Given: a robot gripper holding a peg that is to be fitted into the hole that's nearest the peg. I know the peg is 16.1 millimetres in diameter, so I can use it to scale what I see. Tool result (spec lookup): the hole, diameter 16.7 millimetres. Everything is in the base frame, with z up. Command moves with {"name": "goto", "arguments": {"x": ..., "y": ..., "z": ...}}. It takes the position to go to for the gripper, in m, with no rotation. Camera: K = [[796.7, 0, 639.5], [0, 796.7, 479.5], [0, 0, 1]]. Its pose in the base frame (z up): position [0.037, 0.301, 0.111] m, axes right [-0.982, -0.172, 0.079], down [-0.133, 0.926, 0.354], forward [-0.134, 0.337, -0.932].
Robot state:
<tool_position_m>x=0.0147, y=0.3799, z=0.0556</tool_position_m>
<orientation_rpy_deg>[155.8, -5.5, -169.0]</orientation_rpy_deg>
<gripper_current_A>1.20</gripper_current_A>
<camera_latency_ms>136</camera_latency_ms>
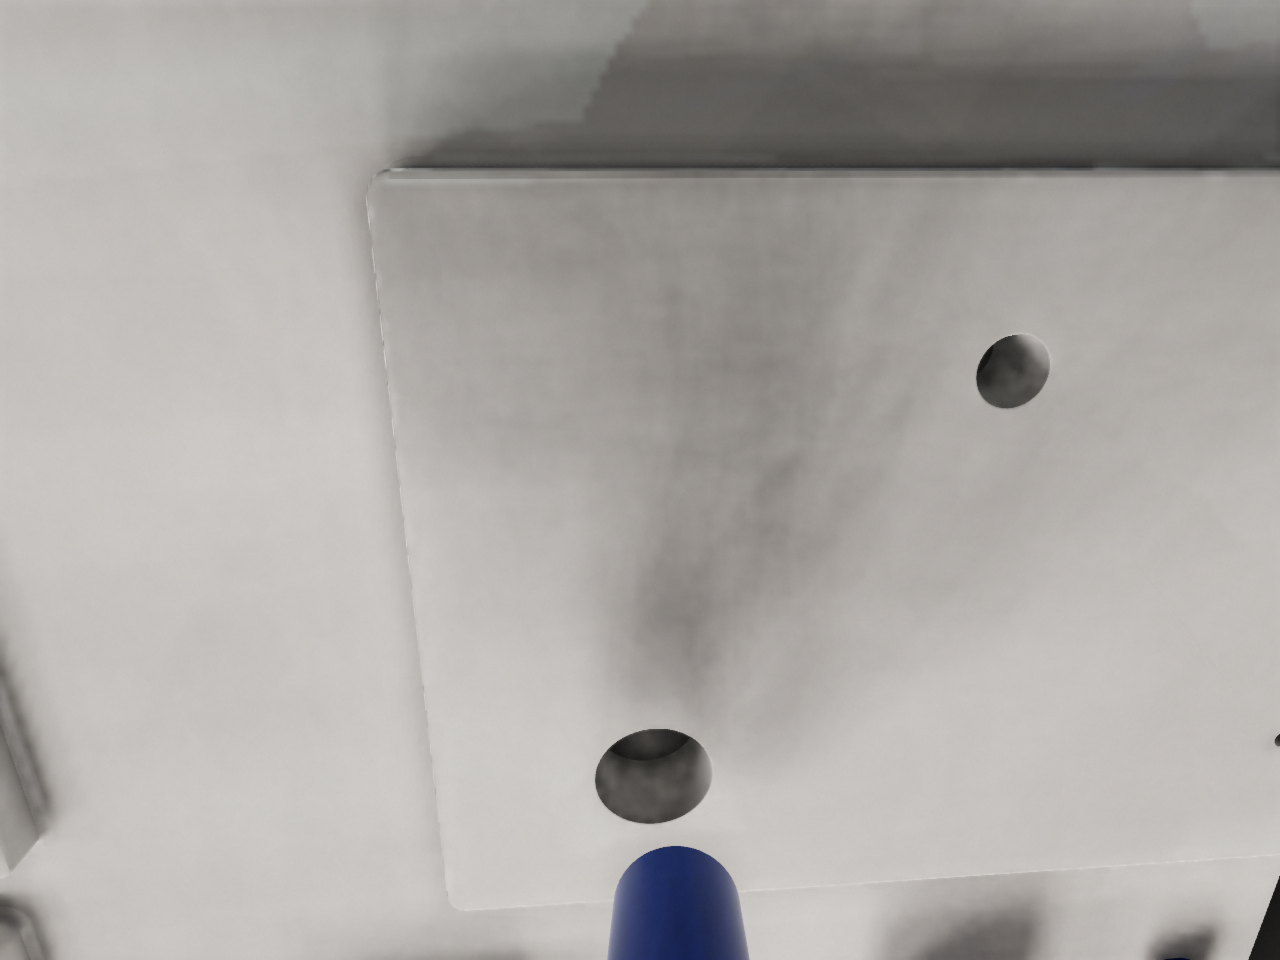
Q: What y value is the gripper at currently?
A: 0.3799

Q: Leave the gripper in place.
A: {"name": "goto", "arguments": {"x": 0.0147, "y": 0.3799, "z": 0.0556}}

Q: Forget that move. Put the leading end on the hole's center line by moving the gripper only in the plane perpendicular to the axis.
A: {"name": "goto", "arguments": {"x": 0.0170, "y": 0.3741, "z": 0.0556}}
